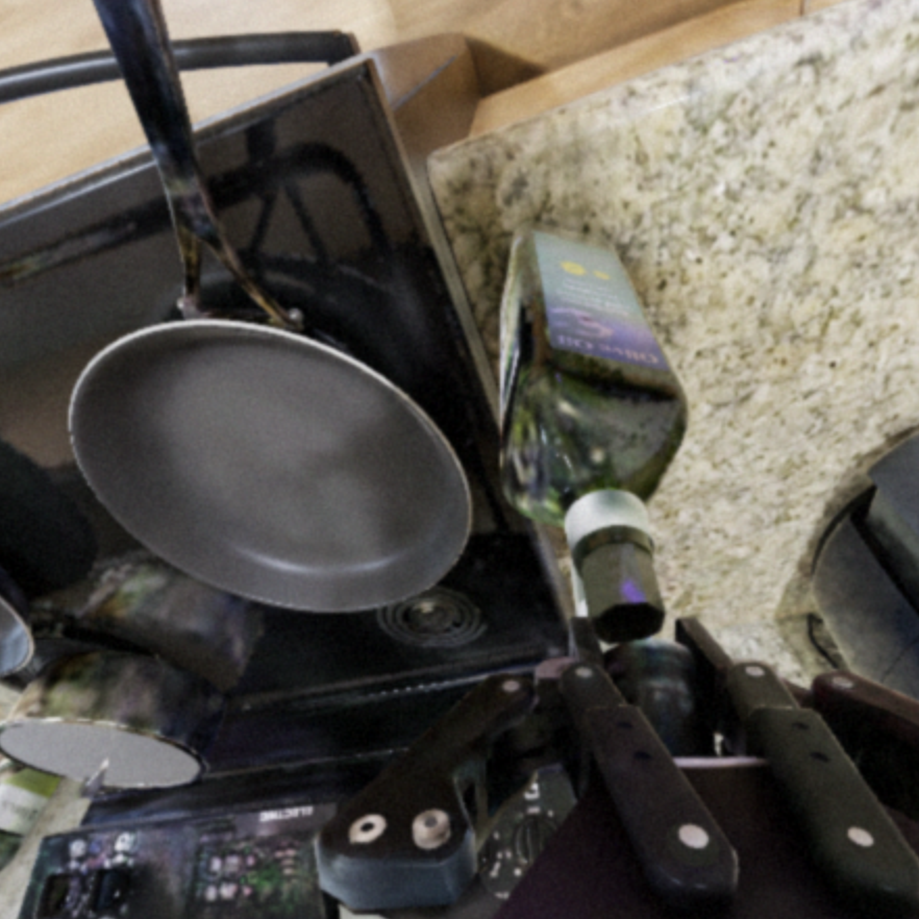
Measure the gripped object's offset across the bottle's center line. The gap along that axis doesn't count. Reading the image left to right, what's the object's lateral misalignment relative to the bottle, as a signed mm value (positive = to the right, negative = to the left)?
+2.2 mm
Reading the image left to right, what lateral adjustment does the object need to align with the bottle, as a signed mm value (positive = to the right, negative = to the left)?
-2.2 mm
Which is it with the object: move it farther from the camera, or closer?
Move it closer to the camera, 2.9 mm.
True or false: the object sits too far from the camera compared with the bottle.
True
